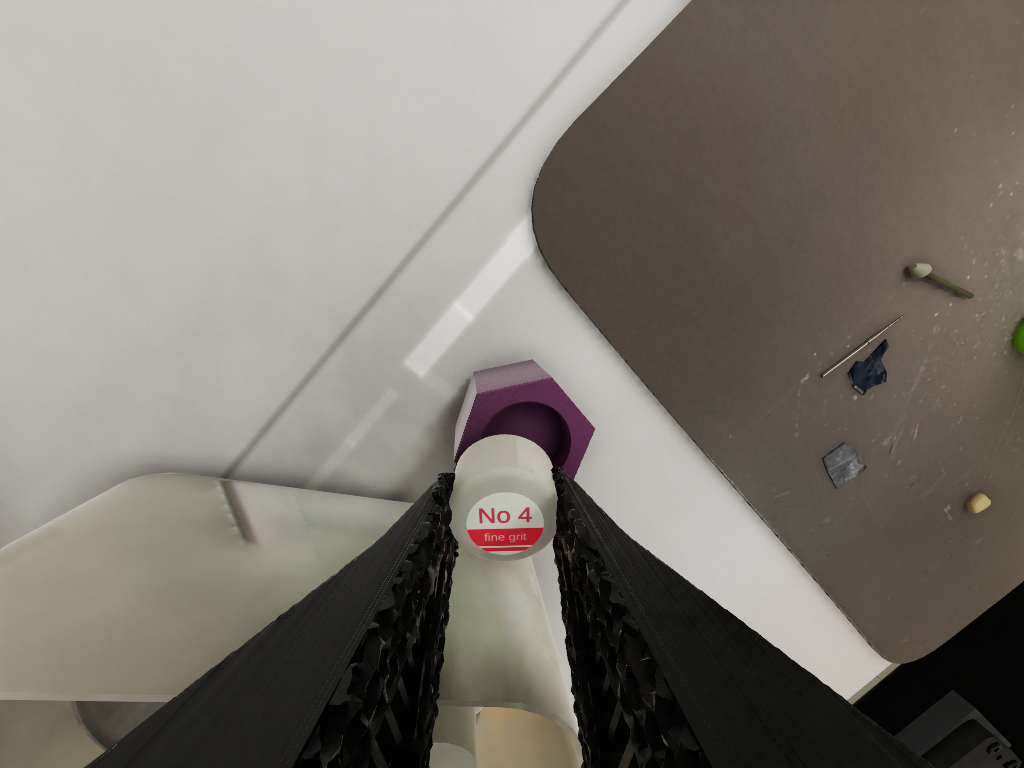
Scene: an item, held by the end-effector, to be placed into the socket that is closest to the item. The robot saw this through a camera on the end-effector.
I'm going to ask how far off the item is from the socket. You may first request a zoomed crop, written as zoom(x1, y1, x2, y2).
zoom(330, 340, 620, 630)
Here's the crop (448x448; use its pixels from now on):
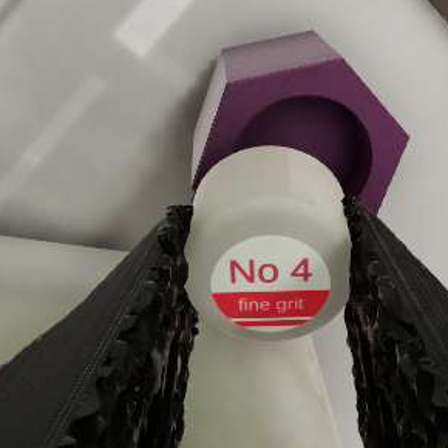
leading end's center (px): [269, 213]
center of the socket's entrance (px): [303, 163]
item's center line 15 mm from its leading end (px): [269, 266]
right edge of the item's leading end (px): [344, 194]
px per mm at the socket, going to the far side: 4.0
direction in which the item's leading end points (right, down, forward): [-0.02, -0.33, 0.94]
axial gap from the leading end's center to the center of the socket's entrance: 14.1 mm
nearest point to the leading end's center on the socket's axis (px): [315, 194]

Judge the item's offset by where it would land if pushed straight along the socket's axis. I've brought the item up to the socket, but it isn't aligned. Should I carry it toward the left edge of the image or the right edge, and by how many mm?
The right edge, 9.9 mm

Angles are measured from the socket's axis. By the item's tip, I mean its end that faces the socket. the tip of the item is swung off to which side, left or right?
right

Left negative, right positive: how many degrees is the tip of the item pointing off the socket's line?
8°

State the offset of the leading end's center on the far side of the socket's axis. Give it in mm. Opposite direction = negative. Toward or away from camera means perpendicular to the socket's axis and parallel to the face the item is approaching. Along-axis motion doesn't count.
+0.9

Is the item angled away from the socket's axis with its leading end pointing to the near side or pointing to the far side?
near side

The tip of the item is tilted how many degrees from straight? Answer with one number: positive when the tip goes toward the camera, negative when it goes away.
+3°
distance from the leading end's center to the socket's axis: 9.9 mm
